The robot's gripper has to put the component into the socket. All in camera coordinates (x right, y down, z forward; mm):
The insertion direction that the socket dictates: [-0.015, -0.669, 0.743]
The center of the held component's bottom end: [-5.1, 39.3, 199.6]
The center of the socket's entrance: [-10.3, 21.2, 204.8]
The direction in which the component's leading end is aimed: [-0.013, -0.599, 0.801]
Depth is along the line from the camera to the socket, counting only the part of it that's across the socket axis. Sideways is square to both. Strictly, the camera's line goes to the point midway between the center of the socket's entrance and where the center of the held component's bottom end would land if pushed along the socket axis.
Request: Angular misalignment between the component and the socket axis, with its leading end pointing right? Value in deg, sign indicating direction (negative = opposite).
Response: 0
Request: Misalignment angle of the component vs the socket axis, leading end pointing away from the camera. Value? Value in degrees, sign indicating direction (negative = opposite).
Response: +5
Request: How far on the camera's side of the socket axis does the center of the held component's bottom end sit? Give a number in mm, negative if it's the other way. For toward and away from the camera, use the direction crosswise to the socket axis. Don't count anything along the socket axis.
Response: -9.7
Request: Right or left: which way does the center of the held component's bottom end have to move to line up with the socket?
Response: left
